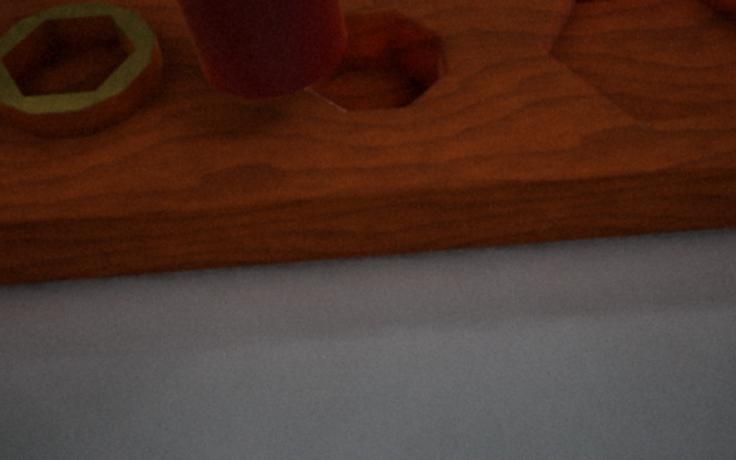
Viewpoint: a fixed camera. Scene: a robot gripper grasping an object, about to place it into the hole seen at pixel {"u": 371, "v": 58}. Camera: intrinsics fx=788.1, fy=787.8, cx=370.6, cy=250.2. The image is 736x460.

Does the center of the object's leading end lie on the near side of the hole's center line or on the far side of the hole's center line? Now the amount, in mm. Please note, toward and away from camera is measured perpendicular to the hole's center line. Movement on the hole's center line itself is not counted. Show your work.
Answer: Lower end at (275, 52), hole at (371, 58)
Gap along the axis ≈ 12.6 mm
Pushed straight in, it lands at (284, 109)
Its miss has a component of 42.8 px to the near side
Scale that way ≈ 3.73 px/mm
Offset = 42.8 / 3.73 = 11.5 mm
Final answer: Near side, 11.5 mm
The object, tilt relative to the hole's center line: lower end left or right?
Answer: Right
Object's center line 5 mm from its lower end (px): (268, 27)
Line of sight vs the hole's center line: 50 deg
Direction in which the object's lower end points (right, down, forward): [0.13, 0.59, 0.80]
